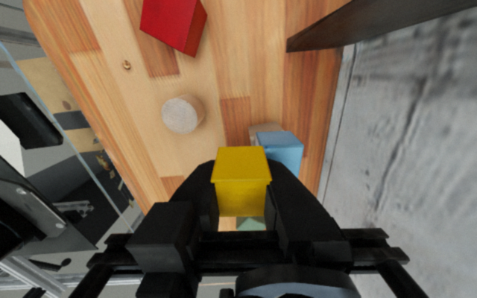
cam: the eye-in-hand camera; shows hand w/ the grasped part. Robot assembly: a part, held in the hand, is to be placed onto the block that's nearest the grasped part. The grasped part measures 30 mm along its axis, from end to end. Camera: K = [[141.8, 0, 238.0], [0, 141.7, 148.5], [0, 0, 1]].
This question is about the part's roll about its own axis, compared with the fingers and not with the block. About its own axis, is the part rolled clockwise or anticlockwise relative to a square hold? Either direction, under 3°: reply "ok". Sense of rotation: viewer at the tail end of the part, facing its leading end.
ok

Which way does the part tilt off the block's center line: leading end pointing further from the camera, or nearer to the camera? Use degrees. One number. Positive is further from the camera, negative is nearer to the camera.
-5

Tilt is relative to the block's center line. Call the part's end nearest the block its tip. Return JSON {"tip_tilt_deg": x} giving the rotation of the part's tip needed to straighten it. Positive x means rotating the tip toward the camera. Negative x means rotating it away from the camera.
{"tip_tilt_deg": -5}

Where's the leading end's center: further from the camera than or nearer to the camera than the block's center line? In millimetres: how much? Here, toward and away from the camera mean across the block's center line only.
Nearer, 25 mm

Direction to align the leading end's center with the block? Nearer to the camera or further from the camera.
Further
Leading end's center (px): x=240, y=163
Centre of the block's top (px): x=278, y=182
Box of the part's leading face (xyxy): [217, 145, 263, 179]
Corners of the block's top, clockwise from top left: x=260, y=146, x=305, y=145, x=292, y=210, x=257, y=210
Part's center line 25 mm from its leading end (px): x=241, y=193
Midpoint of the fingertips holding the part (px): x=241, y=175
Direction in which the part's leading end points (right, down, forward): [0.00, -0.53, 0.85]
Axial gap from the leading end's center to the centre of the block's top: 3 mm
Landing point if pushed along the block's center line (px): x=240, y=160
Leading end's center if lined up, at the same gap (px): x=279, y=185
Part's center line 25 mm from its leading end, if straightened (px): x=241, y=190
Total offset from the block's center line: 34 mm
